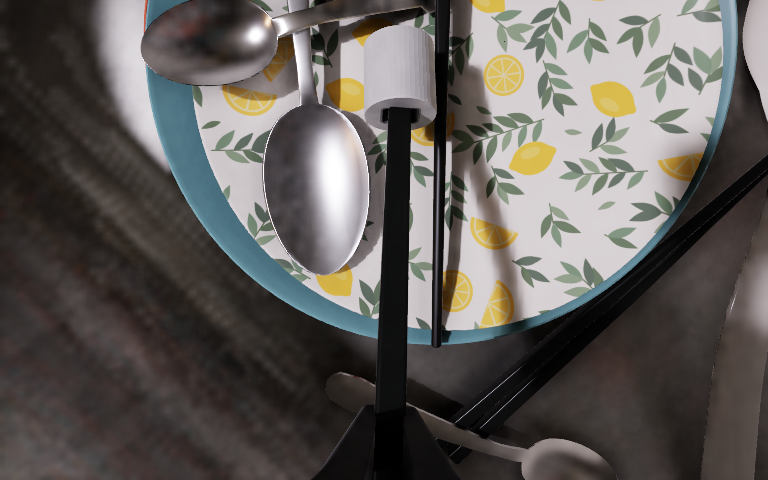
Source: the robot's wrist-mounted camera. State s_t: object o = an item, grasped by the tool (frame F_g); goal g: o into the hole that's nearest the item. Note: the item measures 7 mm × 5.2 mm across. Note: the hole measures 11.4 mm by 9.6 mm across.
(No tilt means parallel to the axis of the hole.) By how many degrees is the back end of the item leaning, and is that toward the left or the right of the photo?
3°, toward the left.
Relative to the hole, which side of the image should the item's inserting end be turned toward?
Left
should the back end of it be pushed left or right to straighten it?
right
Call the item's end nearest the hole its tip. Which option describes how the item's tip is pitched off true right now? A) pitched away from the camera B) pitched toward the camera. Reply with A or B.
A
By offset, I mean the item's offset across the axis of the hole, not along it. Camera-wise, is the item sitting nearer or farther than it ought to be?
nearer
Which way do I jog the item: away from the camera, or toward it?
away
